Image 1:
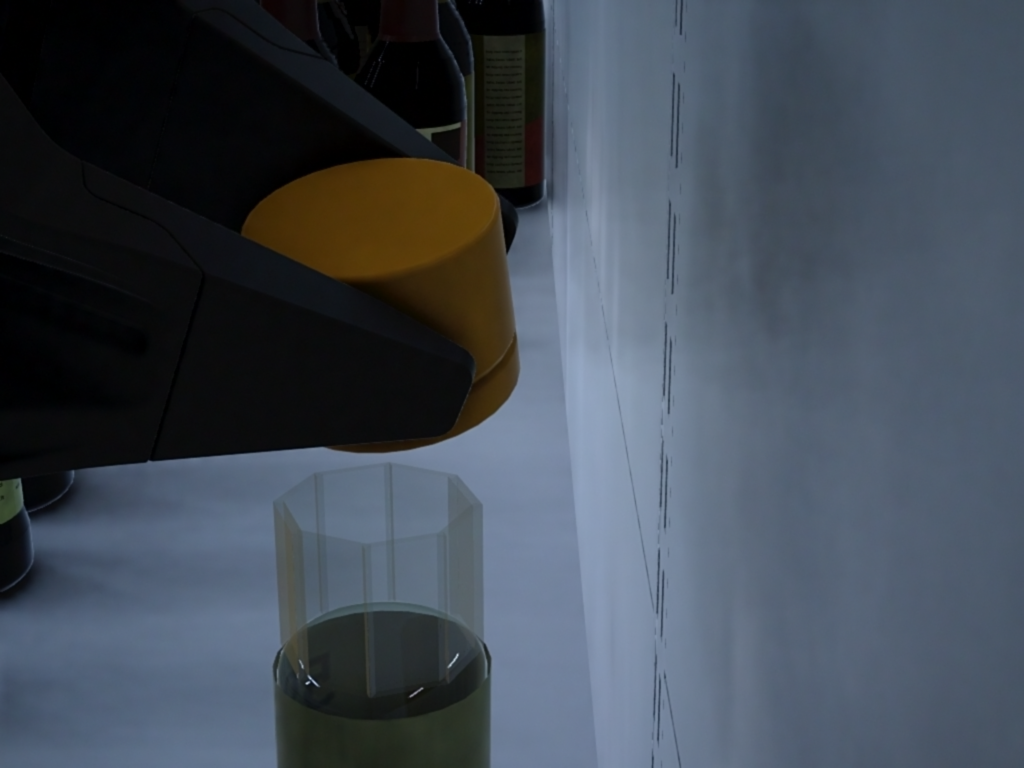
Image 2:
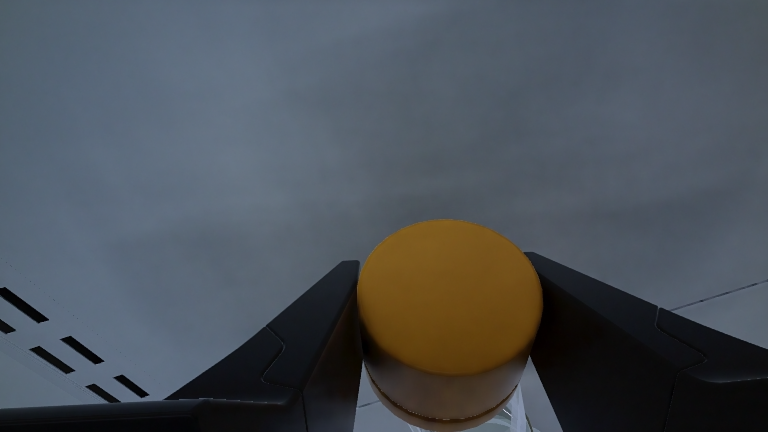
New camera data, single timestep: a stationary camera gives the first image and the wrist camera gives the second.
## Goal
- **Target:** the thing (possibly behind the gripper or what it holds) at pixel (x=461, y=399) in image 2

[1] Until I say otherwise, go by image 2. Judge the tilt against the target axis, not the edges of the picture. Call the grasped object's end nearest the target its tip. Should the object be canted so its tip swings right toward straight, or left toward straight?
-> Right

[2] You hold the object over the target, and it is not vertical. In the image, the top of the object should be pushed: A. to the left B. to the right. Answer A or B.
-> A

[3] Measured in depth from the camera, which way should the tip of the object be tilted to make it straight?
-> Toward the camera

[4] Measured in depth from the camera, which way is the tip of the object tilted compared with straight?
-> Away from the camera

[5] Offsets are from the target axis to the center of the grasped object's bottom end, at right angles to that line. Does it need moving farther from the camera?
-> No.

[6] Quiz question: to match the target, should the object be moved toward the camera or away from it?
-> Toward it
